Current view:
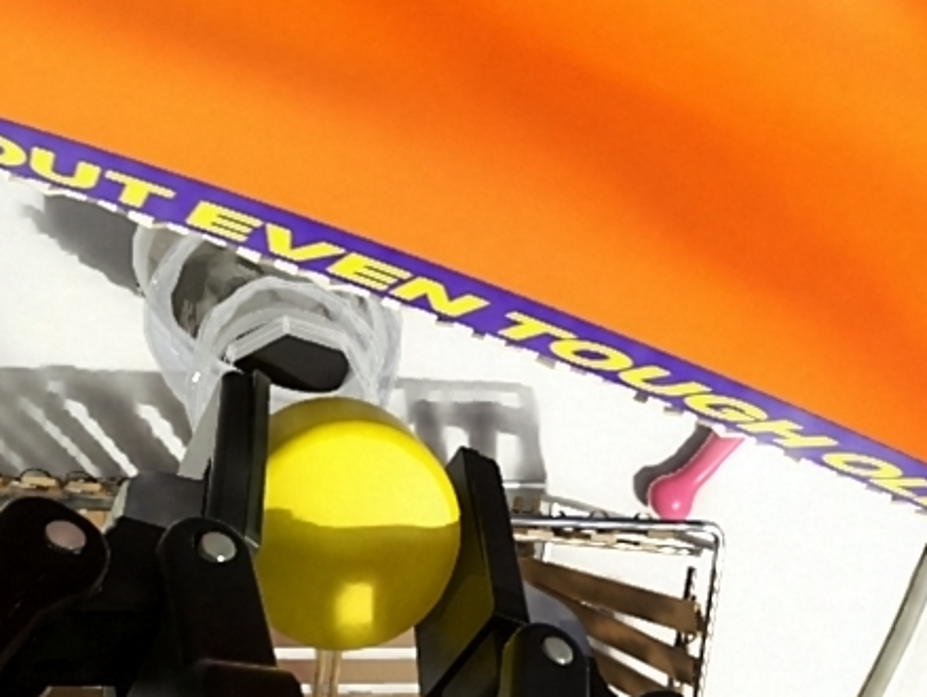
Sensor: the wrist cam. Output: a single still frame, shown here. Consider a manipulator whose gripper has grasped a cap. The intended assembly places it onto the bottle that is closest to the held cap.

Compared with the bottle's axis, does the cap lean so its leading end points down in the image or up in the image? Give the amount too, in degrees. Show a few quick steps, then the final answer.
Leading end at x=330, y=509
10 mm back along its center line: x=342, y=528
If it were straight, that would be at x=333, y=529
The difference has a component of 0.7 px up in the image
At about 6.46 px/mm, that's 0.7 / 6.46 = 0.1 mm
Its back end leans asin(0.1 / 10) = 1° that way, so its leading end points down in the image
Final answer: Down, 1 deg
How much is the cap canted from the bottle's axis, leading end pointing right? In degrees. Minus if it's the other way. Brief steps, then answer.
Leading end at x=330, y=509
10 mm back along its center line: x=342, y=528
If it were straight, that would be at x=333, y=529
The difference has a component of 9.4 px right
At about 6.76 px/mm, that's 9.4 / 6.76 = 1.4 mm
Its back end leans asin(1.4 / 10) = 8° that way, so its leading end points left
Final answer: -8
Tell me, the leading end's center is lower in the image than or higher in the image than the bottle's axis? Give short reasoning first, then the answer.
Leading end at x=330, y=509, bottle at x=293, y=409
Gap along the axis ≈ 31.7 mm
Pushed straight on, it lands at x=320, y=457
Its miss has a component of 47.3 px down in the image
Scale that way ≈ 5.45 px/mm
Offset = 47.3 / 5.45 = 8.7 mm
Final answer: Lower
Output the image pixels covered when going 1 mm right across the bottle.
5.6
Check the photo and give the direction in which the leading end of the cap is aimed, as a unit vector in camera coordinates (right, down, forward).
[-0.11, -0.30, 0.95]
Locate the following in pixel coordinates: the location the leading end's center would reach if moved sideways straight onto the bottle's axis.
x=298, y=454
